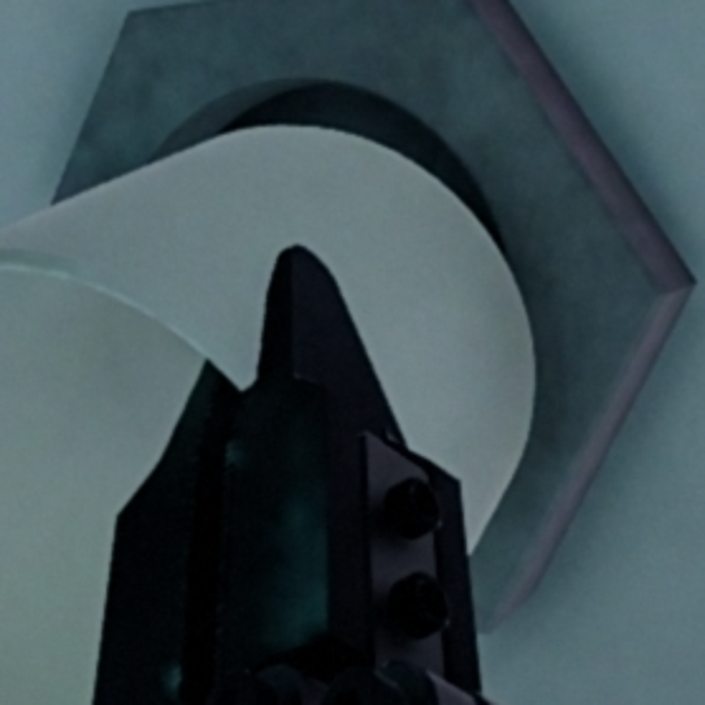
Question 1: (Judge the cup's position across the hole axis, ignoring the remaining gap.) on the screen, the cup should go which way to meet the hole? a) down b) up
b

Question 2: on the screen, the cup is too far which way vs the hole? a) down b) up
a

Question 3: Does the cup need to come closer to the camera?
No.

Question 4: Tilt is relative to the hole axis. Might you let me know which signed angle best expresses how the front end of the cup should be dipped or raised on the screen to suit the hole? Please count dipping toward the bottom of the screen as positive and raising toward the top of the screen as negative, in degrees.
+14.0°

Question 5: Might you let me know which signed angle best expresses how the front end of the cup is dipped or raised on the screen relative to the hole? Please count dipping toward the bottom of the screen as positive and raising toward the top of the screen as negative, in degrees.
-14.0°

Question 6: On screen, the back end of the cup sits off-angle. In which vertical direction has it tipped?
Down
